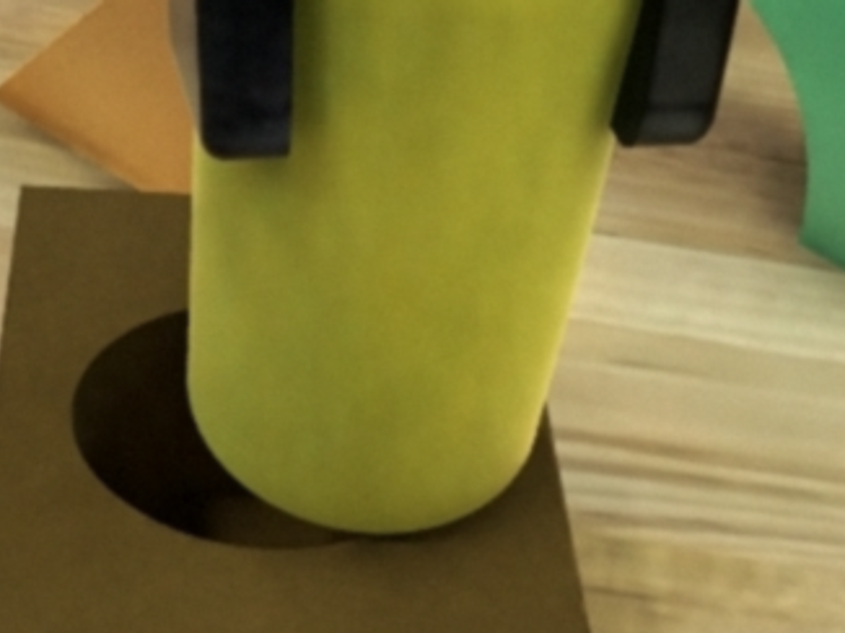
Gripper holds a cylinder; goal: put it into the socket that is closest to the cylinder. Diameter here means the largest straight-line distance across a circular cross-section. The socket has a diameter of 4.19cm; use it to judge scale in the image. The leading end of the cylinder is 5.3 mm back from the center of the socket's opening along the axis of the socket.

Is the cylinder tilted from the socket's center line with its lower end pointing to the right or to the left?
Left
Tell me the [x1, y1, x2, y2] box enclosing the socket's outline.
[72, 303, 451, 549]
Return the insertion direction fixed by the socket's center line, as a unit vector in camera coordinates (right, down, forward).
[-0.11, 0.70, 0.70]
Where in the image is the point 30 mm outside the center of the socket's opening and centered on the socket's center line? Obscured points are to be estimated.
(278, 178)
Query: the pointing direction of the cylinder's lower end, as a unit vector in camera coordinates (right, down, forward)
[-0.14, 0.55, 0.82]
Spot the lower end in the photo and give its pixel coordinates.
(365, 390)
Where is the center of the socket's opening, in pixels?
(264, 417)
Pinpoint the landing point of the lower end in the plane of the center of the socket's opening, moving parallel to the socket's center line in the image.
(361, 428)
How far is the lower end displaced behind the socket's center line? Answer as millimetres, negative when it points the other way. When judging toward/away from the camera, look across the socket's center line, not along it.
-0.4
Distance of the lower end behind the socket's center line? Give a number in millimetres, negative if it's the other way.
-0.4
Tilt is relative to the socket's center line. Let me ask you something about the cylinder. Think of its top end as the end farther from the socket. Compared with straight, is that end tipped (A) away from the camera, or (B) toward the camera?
B
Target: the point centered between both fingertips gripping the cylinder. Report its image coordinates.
(436, 107)
